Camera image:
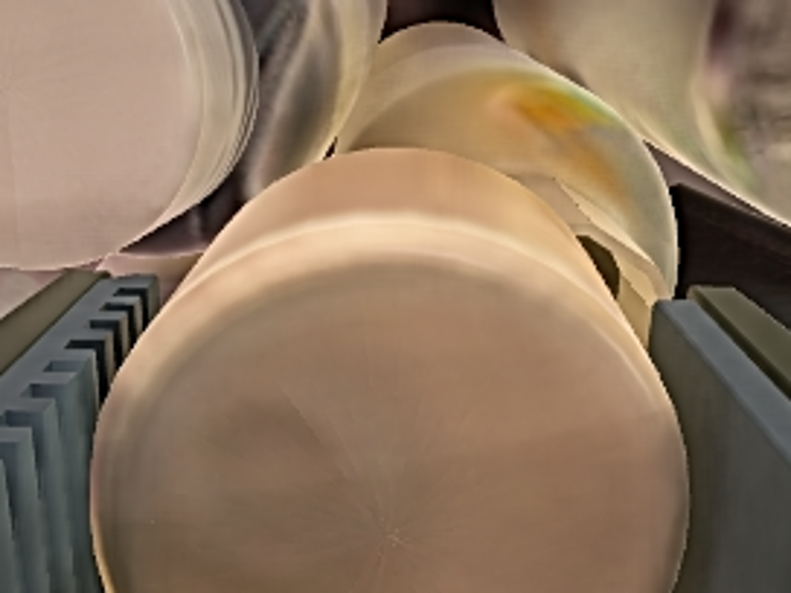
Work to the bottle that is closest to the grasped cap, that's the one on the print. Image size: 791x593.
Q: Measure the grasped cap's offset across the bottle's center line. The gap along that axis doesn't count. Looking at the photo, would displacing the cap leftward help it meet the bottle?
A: No
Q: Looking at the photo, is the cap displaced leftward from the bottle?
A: Yes
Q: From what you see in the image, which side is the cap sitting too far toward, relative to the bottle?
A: The left
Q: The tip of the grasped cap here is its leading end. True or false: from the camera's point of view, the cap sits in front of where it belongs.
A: True
